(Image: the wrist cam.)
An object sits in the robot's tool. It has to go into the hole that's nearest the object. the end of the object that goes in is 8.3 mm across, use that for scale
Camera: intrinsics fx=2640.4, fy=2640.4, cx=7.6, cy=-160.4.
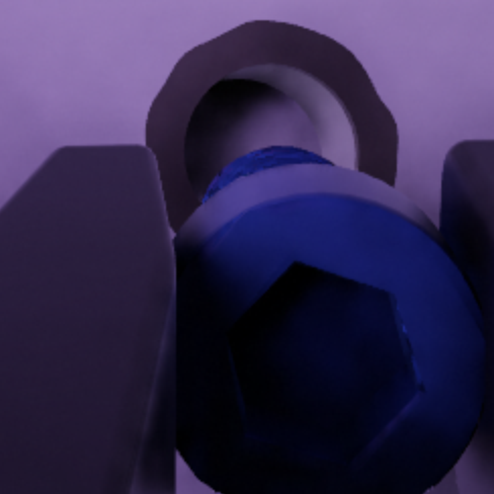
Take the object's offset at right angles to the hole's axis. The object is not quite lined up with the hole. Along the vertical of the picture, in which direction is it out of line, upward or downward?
Downward

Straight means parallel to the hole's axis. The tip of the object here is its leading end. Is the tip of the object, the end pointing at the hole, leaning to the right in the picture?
Yes

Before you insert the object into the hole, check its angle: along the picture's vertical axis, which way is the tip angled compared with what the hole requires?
Up

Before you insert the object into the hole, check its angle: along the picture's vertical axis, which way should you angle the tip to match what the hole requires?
Down
